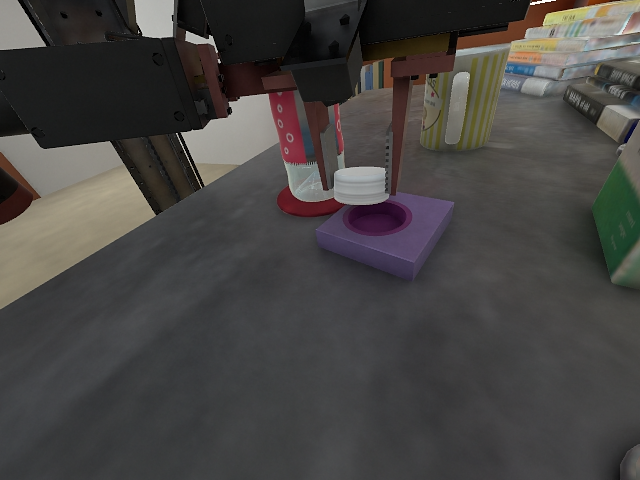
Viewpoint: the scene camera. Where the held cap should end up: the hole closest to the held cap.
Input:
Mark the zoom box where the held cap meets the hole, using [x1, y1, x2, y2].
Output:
[290, 120, 420, 250]
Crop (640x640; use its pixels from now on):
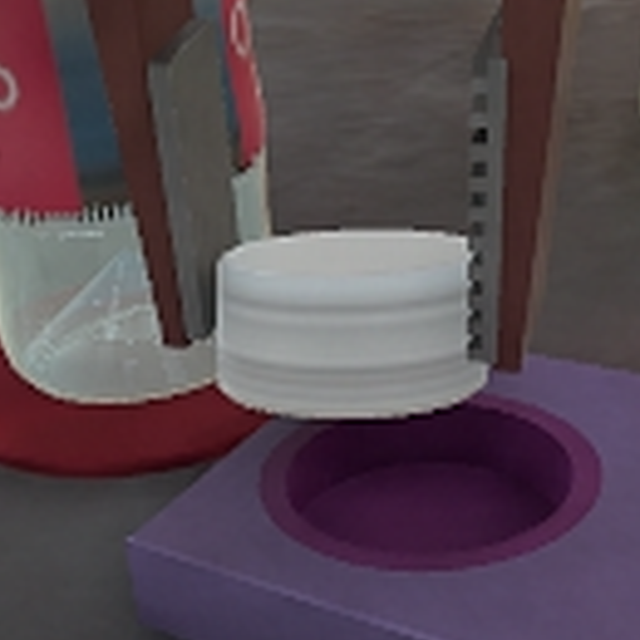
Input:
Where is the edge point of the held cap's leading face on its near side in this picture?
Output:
(350, 420)
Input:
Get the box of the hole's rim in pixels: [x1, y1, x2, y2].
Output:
[284, 402, 573, 554]
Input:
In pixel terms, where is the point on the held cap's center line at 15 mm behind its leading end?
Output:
(351, 280)
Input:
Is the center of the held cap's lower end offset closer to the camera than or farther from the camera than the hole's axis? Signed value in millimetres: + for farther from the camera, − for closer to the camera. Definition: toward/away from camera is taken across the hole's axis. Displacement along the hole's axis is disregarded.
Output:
7.5
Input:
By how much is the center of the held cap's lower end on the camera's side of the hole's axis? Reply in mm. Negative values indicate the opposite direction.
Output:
-7.5
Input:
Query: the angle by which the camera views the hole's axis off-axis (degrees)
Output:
58°
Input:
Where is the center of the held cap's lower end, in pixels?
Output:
(350, 380)
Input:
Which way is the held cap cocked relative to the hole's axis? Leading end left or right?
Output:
Left
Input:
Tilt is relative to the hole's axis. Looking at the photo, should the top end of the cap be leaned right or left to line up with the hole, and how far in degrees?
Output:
Left, 3°
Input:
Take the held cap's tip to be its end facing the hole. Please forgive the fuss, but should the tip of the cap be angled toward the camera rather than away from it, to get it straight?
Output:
No
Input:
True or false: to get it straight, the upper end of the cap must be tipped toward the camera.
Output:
True
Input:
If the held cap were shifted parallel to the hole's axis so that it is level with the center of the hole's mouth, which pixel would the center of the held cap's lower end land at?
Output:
(354, 449)
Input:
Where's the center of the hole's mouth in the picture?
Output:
(425, 472)
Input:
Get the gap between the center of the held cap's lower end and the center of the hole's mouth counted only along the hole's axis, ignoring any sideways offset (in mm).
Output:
12.1 mm
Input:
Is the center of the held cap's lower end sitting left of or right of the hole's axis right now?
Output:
Left
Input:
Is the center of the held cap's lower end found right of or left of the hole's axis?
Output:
Left
